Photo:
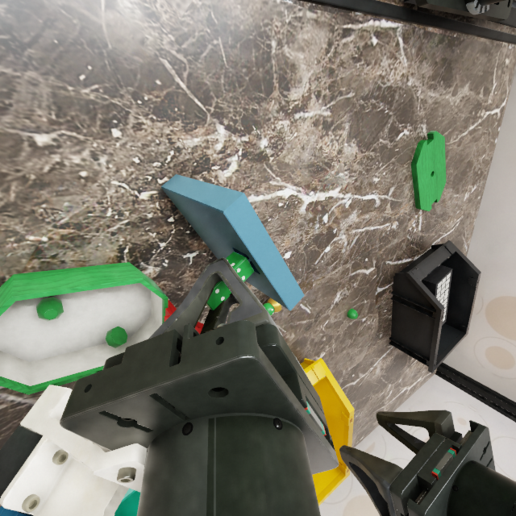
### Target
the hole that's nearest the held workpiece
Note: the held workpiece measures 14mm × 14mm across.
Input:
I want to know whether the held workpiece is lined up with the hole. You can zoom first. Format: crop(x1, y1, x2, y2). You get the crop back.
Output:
crop(190, 220, 290, 320)
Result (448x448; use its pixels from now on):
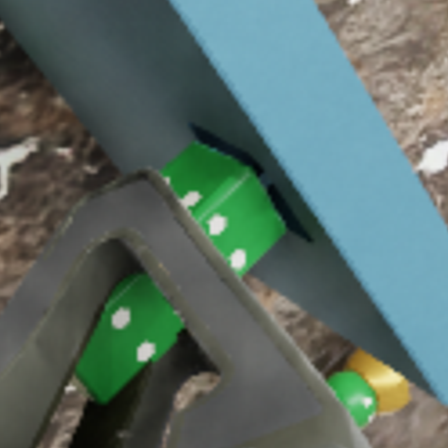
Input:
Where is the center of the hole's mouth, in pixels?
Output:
[248, 181]
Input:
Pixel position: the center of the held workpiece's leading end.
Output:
[242, 183]
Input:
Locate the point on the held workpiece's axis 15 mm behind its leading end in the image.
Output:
[167, 255]
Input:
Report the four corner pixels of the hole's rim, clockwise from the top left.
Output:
[181, 116], [255, 157], [317, 247], [243, 202]
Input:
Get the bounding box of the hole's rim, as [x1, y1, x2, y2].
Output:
[181, 116, 317, 247]
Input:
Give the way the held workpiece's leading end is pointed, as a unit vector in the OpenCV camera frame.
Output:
[0.67, -0.66, 0.34]
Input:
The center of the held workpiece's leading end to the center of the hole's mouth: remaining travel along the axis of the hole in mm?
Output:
1.6 mm
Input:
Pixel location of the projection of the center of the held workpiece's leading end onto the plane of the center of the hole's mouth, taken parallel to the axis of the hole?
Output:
[250, 175]
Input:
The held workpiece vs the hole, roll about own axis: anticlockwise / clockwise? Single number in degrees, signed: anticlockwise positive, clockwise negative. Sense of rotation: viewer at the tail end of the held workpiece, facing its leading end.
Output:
-1
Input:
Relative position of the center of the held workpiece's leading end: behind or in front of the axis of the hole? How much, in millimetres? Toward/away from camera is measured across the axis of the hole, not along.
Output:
Can't tell exactly from this view: somewhere between 5.0 mm in front and 6.0 mm behind. I'd look again from closer, or from another side.
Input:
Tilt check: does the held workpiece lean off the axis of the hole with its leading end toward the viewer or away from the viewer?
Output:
Away
